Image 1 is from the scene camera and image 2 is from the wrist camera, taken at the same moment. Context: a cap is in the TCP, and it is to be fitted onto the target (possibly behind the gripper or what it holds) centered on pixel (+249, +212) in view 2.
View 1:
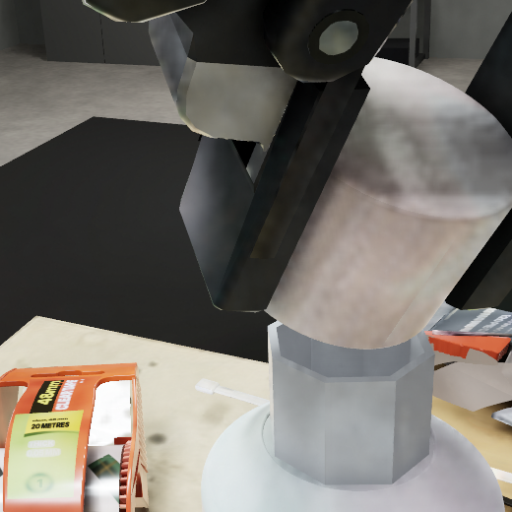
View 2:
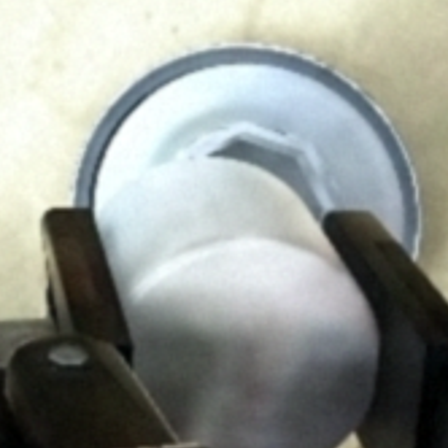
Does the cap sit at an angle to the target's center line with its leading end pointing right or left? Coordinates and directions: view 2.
Left
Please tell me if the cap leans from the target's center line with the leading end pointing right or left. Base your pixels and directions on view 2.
Left
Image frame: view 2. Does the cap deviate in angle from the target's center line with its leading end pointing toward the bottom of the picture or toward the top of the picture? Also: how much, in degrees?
25 degrees up
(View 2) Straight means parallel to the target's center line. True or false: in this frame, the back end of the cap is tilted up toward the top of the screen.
False
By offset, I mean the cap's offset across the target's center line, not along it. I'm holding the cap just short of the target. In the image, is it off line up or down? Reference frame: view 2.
down
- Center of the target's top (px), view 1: x=346, y=339
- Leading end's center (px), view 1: x=327, y=261
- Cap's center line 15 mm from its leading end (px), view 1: x=368, y=186
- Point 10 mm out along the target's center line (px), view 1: x=347, y=285
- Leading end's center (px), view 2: x=199, y=268
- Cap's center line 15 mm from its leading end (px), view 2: x=223, y=324
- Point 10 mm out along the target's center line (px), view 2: x=251, y=212
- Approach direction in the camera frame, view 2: [0.21, 0.13, 0.97]
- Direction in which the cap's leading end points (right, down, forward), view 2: [0.00, -0.29, 0.96]
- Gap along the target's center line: 19.0 mm
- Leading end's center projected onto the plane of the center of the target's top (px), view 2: x=201, y=263
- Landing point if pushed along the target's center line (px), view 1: x=327, y=371
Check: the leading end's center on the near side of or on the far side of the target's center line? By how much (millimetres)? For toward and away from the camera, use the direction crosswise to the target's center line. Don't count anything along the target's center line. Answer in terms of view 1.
9.9 mm to the near side
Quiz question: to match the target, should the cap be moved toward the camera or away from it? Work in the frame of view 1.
Away from it
